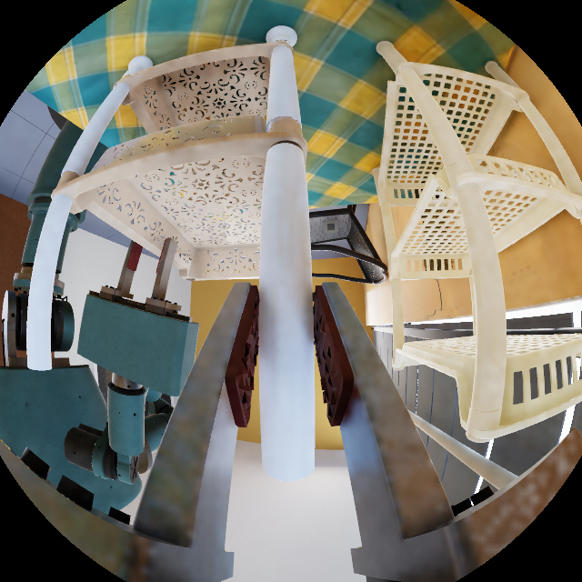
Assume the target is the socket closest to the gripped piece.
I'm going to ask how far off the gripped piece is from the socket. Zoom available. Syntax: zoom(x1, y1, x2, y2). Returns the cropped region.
zoom(200, 80, 400, 280)
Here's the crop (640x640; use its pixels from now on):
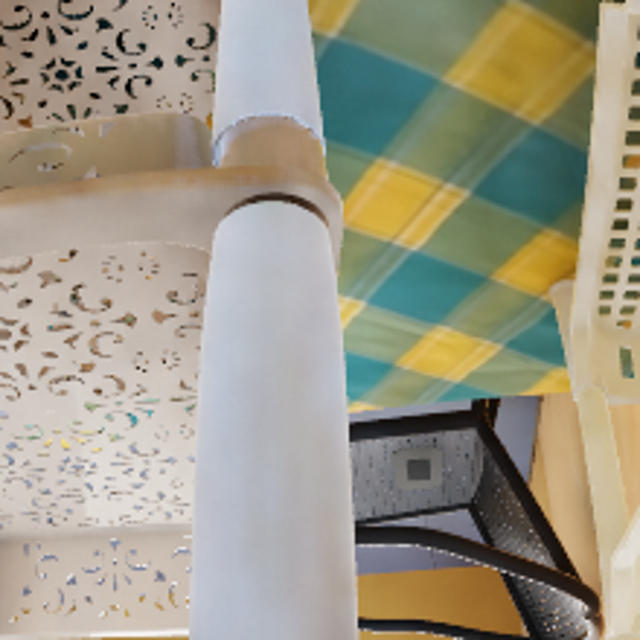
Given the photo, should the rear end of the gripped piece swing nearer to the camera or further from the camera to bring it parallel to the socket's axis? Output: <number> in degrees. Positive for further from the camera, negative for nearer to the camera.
1
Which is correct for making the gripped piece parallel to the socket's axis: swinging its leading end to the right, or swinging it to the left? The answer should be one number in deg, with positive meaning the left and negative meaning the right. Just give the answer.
0
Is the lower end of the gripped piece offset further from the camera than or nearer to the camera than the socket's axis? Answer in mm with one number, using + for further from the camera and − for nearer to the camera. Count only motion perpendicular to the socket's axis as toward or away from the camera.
-9
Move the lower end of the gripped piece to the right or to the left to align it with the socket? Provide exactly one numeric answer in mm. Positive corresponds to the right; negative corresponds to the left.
0
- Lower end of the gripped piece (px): (271, 239)
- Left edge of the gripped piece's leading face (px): (213, 241)
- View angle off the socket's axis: 46 degrees
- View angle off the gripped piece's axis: 46 degrees
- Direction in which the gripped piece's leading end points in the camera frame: [-0.01, -0.98, 0.18]
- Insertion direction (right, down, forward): [-0.02, -0.99, 0.17]
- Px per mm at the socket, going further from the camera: 4.4
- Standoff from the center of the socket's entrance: 10 mm
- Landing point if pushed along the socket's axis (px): (271, 189)
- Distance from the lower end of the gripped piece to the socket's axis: 9 mm
